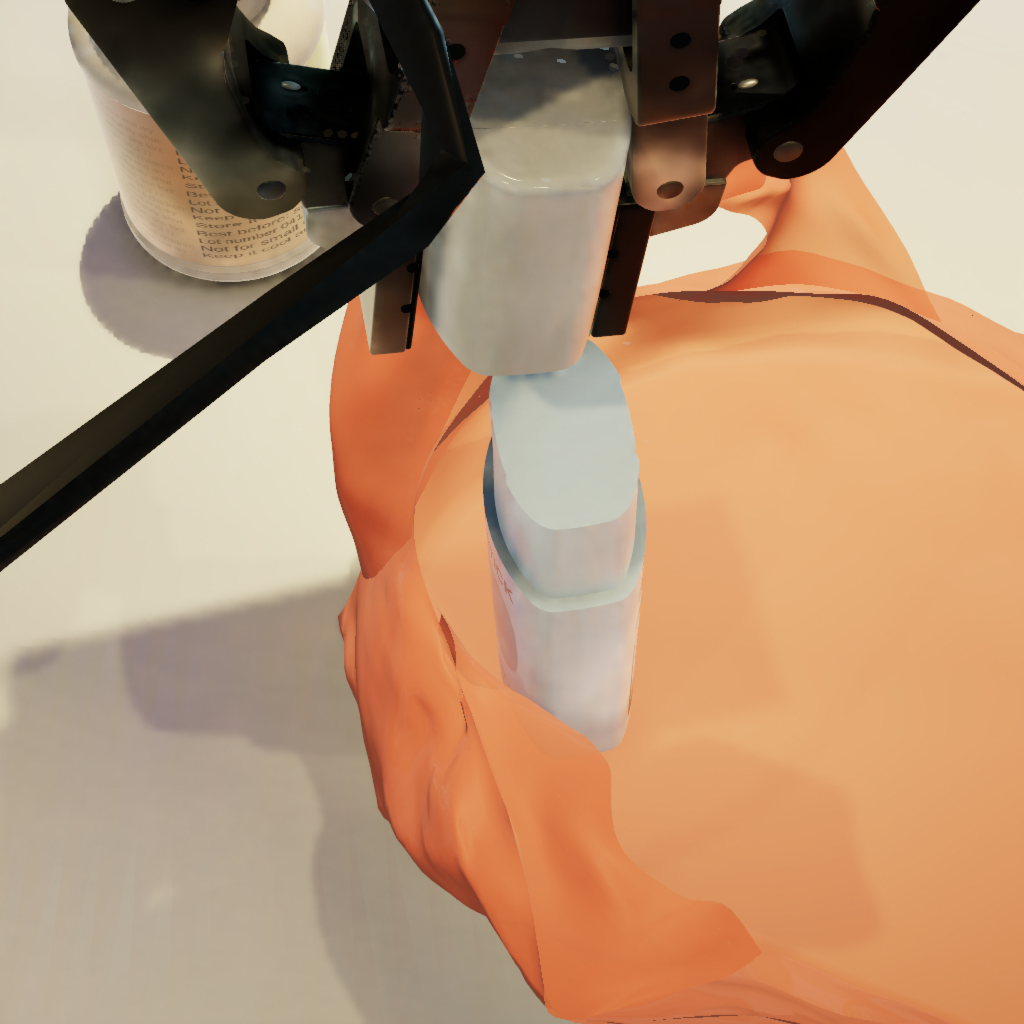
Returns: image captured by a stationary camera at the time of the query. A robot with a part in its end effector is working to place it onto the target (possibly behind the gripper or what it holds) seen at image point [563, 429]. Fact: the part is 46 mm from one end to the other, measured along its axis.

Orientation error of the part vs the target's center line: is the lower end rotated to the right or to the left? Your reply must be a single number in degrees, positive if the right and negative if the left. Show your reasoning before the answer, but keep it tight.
Lower end at (502, 267)
30 mm back along its center line: (520, 143)
If it were straight, that would be at (495, 155)
The difference has a component of 24.8 px to the right
At about 6.44 px/mm, that's 24.8 / 6.44 = 3.9 mm
Its top leans asin(3.9 / 30) = 7° that way, so its lower end points to the left
Final answer: -7

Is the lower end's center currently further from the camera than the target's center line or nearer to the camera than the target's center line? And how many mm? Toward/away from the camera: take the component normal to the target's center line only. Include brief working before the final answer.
Lower end at (502, 267), target at (563, 429)
Gap along the axis ≈ 32.4 mm
Pushed straight on, it lands at (508, 372)
Its miss has a component of 59.2 px further from the camera
Scale that way ≈ 4.76 px/mm
Offset = 59.2 / 4.76 = 12.4 mm
Final answer: Further, 12.4 mm

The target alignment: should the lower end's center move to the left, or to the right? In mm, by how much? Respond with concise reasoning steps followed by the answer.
Lower end at (502, 267), target at (563, 429)
Gap along the axis ≈ 32.4 mm
Pushed straight on, it lands at (508, 372)
Its miss has a component of 52.8 px to the left
Scale that way ≈ 5.59 px/mm
Offset = 52.8 / 5.59 = 9.4 mm
Final answer: Right, 9.4 mm

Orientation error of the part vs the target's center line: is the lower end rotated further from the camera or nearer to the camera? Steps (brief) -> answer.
If it were straight, the part would be seen about 35° from end-on
It's seen about 41° from end-on
Its top leans 41 - 35 = 6° further from the camera, so its lower end points nearer to the camera
Final answer: Nearer
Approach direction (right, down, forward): [0.03, 0.48, 0.88]
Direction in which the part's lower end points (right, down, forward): [-0.10, 0.55, 0.83]
